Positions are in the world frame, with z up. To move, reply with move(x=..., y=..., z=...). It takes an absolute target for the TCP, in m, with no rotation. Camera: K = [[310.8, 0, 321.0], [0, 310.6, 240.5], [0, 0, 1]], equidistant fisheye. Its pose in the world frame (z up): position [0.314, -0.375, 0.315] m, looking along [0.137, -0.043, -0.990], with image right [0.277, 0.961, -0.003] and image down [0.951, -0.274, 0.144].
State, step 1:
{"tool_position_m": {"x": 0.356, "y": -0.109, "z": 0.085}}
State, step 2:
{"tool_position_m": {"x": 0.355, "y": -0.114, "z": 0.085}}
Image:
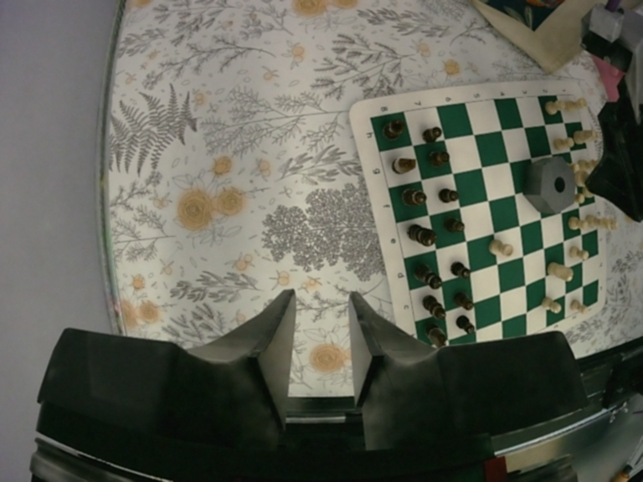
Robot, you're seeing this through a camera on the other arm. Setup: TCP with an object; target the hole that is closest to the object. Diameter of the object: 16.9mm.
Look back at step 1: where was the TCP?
{"x": 0.356, "y": -0.109, "z": 0.085}
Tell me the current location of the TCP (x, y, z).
{"x": 0.355, "y": -0.114, "z": 0.085}
